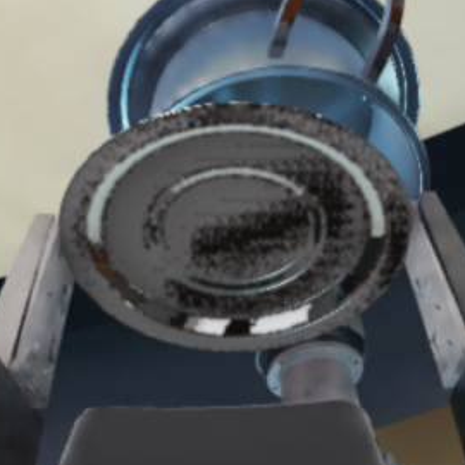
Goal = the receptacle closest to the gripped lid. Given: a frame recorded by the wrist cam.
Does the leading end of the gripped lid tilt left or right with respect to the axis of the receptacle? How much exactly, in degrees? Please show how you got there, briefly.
Leading end at (235, 230)
10 mm back along its center line: (236, 264)
If it were straight, that would be at (236, 261)
The difference has a component of 0.9 px left
At about 4.96 px/mm, that's 0.9 / 4.96 = 0.2 mm
Its rear end leans asin(0.2 / 10) = 1° that way, so its leading end points right
Final answer: Right, 1°
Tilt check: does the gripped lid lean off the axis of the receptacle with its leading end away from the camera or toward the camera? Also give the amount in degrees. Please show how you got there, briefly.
If it were straight, the gripped lid would be seen about 39° from end-on
It's seen about 45° from end-on
Its rear end leans 45 - 39 = 6° away from the camera, so its leading end points toward the camera
Final answer: Toward, 6°
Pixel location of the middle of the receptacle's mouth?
(280, 210)
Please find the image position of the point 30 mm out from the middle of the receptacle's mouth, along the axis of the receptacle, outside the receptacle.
(295, 307)
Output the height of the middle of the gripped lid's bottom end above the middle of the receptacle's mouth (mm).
5.8 mm
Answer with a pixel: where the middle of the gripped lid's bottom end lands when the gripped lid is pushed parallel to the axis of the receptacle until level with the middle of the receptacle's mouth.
(235, 214)
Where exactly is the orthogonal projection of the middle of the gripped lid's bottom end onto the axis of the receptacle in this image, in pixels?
(282, 226)
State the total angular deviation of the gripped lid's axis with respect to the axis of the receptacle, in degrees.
6°
